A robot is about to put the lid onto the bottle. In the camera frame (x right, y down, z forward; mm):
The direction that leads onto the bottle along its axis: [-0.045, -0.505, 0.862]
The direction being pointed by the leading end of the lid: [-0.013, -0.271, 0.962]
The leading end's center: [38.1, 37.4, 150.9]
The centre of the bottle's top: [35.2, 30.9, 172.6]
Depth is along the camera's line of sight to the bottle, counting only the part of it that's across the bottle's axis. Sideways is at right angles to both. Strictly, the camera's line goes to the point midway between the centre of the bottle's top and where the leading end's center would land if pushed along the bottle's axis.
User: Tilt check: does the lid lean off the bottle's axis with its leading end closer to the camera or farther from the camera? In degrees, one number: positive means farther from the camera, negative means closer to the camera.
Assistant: +14.3
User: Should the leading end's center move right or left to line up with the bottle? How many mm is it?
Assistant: Left, 3.6 mm
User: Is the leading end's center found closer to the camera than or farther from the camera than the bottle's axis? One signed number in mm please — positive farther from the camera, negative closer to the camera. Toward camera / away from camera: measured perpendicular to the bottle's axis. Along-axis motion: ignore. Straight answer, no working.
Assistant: -4.3
